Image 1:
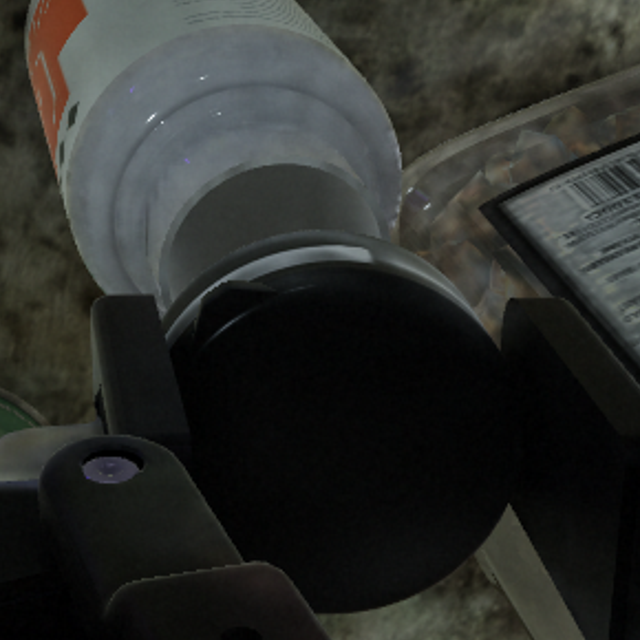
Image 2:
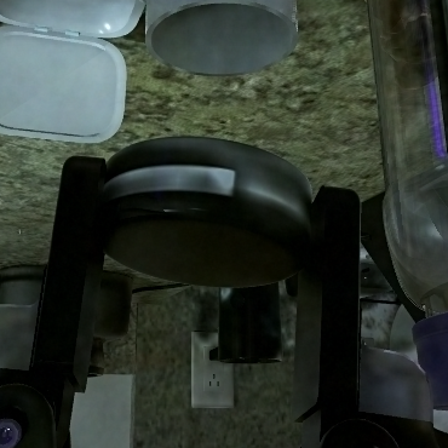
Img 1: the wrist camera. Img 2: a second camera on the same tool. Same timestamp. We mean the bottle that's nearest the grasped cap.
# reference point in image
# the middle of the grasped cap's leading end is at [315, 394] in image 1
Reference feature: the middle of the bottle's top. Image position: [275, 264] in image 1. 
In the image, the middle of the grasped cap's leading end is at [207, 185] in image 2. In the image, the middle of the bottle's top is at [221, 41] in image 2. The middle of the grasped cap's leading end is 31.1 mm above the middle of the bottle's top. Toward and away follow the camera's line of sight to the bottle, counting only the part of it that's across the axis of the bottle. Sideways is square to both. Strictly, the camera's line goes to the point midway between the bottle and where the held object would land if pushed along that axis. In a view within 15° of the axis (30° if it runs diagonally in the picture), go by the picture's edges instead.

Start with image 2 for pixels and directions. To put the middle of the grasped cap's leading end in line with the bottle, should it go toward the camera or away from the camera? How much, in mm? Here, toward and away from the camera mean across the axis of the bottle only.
0.5 mm toward

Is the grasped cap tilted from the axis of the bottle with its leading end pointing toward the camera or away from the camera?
away

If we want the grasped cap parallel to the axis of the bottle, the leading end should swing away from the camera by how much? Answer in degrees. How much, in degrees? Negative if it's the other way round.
-7

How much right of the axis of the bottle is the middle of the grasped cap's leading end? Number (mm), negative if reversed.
-3.1

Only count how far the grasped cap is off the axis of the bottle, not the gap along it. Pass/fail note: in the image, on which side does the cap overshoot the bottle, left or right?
Left

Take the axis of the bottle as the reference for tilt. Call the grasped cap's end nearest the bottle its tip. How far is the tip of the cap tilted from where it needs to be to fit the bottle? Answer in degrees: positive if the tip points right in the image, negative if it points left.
+6°

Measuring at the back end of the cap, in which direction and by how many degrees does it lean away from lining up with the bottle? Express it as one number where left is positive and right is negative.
+6°
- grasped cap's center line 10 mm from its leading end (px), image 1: [329, 434]
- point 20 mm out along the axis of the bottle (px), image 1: [315, 339]
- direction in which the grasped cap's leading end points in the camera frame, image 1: [0.01, -0.25, 0.97]
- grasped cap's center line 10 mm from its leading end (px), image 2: [201, 233]
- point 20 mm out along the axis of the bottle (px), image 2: [222, 130]
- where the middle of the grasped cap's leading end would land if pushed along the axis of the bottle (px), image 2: [206, 43]
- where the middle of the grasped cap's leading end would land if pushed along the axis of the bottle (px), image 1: [252, 270]

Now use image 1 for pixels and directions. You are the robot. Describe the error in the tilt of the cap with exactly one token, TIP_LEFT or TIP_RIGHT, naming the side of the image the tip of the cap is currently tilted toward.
TIP_RIGHT

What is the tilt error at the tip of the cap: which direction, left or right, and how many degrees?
Right, 3°

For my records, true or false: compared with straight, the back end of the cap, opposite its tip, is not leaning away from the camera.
True

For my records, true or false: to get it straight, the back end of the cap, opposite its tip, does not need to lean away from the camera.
False
